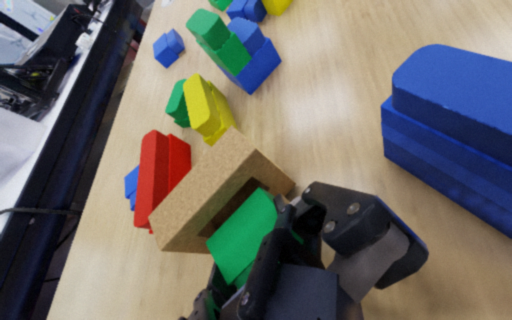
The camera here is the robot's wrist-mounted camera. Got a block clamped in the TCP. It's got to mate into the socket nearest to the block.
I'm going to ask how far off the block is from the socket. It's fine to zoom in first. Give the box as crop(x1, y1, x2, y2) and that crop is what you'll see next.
crop(180, 110, 330, 260)
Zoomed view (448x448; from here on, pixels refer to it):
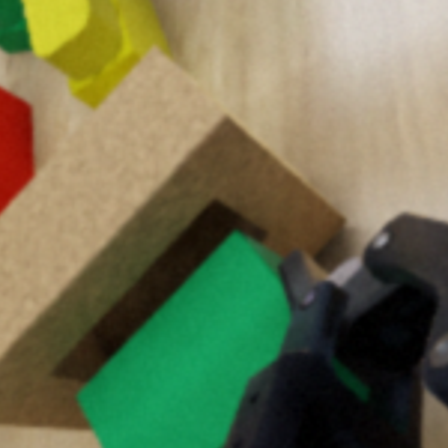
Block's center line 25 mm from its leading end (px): (233, 393)
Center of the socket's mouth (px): (164, 300)
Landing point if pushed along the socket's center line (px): (175, 310)
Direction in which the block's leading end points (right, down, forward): [-0.55, -0.58, 0.60]
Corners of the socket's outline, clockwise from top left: (214, 197), (269, 233), (123, 387), (46, 376)
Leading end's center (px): (184, 323)
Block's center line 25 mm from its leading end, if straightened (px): (233, 393)

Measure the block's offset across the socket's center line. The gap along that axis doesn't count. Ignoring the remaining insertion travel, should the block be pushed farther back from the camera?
No.

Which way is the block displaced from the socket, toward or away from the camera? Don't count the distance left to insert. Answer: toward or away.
away
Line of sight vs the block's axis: 62 degrees

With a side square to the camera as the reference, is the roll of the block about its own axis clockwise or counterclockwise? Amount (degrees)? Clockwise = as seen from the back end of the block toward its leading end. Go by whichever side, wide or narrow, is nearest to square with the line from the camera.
Counterclockwise, 19 degrees

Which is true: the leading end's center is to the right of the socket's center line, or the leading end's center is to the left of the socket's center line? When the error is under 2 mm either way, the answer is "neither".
neither

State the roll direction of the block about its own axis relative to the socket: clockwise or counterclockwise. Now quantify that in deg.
Clockwise, 1 degree

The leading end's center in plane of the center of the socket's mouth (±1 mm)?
No
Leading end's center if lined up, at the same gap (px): (174, 314)
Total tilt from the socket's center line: 1 degree
